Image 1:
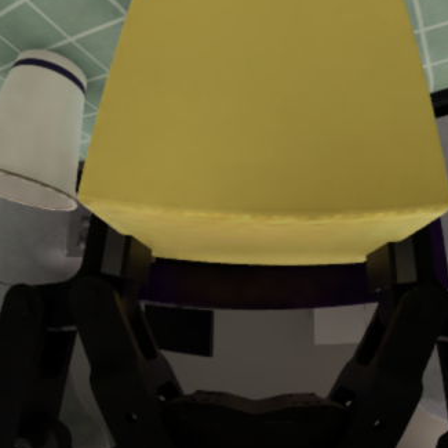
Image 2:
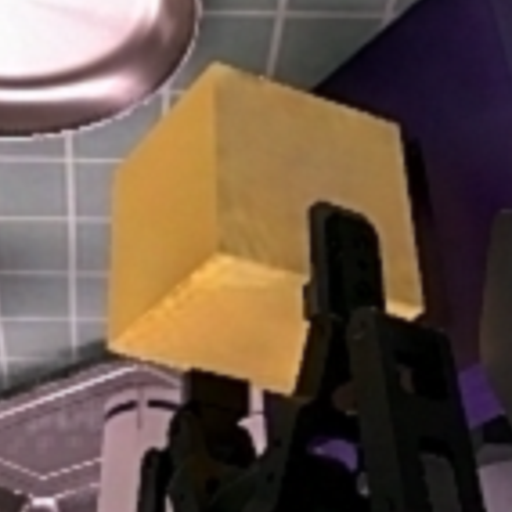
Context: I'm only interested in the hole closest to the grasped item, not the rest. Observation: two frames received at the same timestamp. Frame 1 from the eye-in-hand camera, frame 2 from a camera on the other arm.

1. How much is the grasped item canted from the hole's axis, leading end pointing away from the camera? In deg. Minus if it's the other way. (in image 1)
0
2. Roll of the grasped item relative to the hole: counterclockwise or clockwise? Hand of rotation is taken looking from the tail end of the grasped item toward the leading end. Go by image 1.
Clockwise
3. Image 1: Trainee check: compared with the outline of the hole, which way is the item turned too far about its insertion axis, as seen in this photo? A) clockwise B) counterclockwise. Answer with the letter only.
A
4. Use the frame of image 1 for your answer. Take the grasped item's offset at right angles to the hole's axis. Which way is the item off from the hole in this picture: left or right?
right
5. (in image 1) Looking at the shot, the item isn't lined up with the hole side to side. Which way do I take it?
Left
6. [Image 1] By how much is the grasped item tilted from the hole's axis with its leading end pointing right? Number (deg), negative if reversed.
4
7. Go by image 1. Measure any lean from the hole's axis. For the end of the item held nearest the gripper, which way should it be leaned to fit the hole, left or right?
right
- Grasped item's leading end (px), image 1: (260, 173)
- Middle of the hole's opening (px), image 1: (250, 179)
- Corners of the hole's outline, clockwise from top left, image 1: (165, 97), (334, 105), (350, 265), (146, 261)
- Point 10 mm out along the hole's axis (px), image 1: (252, 171)
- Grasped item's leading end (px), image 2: (343, 261)
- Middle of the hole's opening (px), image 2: (359, 272)
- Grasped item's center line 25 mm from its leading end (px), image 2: (280, 242)
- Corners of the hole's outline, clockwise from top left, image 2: (284, 232), (418, 134), (454, 321), (302, 407)
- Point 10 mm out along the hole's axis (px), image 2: (336, 264)
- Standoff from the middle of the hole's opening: 9.6 mm
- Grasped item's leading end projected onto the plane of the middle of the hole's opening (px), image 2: (366, 269)
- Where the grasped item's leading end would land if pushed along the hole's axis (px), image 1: (258, 181)
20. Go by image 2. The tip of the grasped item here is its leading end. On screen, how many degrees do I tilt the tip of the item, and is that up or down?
2°, down
